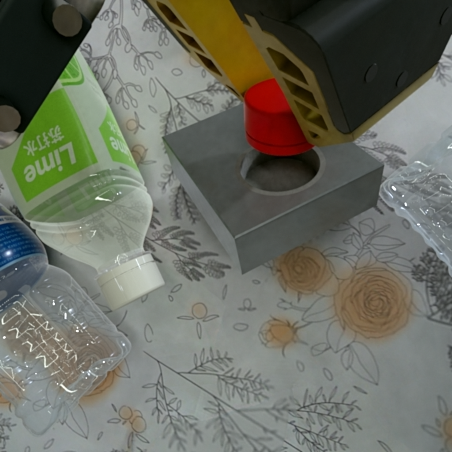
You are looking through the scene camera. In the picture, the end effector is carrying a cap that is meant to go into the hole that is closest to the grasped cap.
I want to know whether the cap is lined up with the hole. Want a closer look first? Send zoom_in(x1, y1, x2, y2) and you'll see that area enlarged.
zoom_in(200, 100, 340, 240)
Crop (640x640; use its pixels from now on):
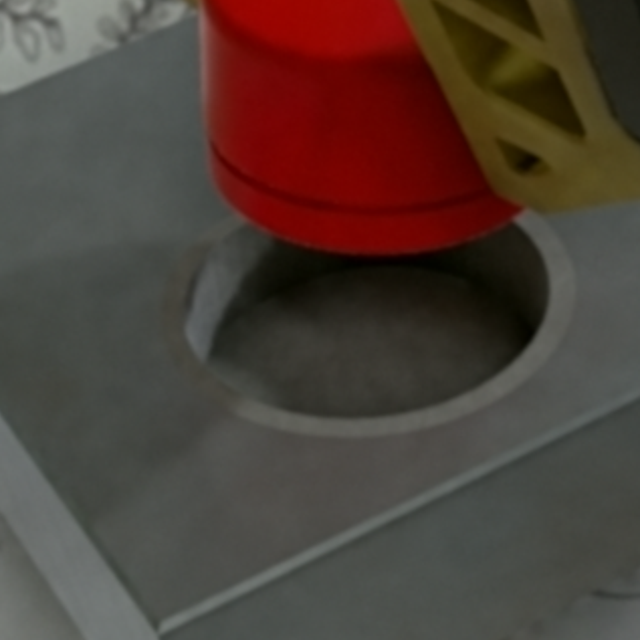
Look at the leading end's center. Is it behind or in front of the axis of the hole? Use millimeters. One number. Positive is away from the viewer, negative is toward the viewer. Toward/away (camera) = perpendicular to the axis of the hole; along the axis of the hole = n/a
+5
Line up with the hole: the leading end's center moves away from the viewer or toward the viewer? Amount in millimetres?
Toward, 5 mm
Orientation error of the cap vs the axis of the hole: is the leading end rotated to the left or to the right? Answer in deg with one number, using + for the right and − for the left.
-4
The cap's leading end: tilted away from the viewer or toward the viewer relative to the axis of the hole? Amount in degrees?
Toward, 3 degrees
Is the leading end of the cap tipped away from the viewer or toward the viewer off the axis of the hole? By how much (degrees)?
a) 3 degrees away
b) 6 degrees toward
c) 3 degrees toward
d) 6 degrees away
c
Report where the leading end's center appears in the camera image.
[381, 152]
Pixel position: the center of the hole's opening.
[363, 292]
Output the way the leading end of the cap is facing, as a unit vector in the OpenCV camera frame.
[0.09, 0.69, 0.71]
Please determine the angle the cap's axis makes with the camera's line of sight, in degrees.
57 degrees
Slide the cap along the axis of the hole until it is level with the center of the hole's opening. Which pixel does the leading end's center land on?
[387, 251]
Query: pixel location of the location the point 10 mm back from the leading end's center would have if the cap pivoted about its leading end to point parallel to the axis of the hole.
[375, 50]
